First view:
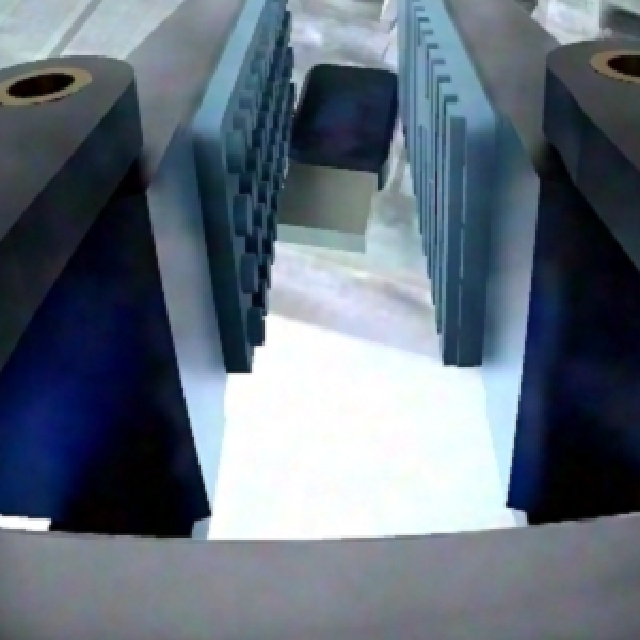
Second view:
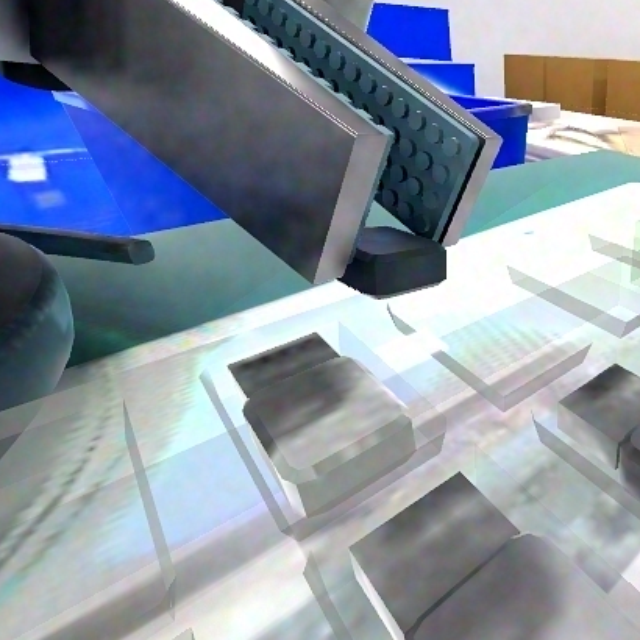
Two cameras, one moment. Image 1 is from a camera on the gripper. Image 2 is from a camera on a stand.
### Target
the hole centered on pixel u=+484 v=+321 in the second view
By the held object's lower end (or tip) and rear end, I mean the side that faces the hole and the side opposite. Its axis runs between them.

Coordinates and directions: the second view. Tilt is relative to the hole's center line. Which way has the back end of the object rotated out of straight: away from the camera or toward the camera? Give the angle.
Away from the camera, 7°
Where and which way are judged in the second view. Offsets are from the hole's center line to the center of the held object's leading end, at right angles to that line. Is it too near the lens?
No
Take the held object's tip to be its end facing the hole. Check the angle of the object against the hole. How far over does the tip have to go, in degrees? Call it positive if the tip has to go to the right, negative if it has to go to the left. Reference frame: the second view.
+5°
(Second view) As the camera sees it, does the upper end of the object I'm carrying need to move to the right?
No
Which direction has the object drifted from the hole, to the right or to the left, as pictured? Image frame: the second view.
It has drifted to the left.
